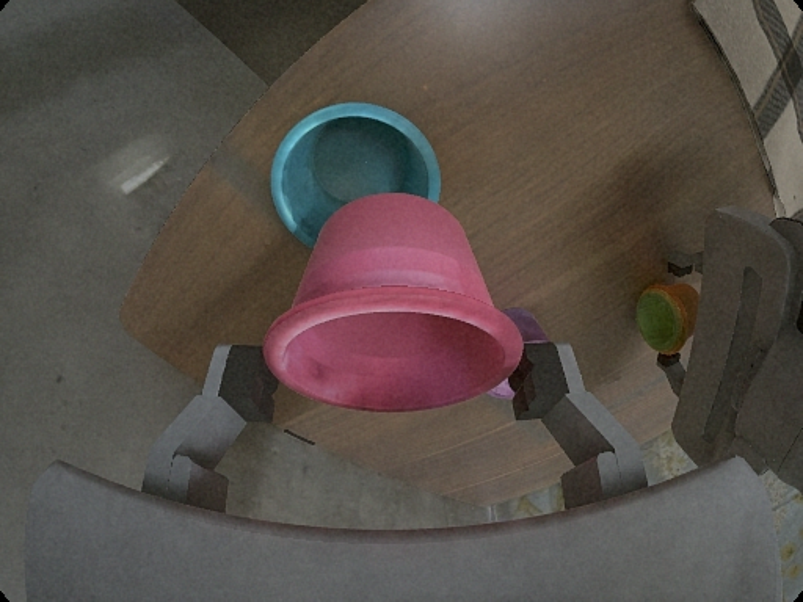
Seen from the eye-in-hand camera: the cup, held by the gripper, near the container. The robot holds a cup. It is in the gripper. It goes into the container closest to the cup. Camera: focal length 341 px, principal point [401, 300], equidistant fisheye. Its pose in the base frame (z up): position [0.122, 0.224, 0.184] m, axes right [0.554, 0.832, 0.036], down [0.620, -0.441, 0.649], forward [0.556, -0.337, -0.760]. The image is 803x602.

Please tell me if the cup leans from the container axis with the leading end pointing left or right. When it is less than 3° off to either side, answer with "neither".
neither

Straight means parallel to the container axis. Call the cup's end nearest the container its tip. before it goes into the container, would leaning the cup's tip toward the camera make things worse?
yes

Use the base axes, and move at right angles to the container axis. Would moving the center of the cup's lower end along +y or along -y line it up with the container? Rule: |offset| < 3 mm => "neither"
-y

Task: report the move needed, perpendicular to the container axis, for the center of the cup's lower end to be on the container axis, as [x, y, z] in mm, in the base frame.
[-16.6, -8.1, 0.0]

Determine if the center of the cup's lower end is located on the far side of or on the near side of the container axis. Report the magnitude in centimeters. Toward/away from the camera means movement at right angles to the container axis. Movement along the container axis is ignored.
Far side, 0.72 cm

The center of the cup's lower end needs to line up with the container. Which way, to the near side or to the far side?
Near side

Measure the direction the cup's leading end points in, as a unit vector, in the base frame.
[-0.18, 0.14, -0.97]

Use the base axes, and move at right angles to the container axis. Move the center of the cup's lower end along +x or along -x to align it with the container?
-x

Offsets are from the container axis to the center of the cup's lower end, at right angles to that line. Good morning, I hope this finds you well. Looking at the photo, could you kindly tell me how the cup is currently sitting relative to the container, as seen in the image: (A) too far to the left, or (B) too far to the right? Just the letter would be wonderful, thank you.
B

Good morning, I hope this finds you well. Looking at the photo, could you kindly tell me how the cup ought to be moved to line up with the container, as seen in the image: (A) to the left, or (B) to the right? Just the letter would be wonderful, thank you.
A
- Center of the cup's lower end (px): [392, 251]
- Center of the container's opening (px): [353, 189]
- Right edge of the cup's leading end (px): [463, 258]
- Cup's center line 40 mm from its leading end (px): [393, 354]
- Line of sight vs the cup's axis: 45°
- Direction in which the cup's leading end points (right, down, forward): [-0.02, -0.81, 0.59]
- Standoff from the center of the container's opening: 3.66 cm
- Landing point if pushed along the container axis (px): [391, 208]
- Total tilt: 13°
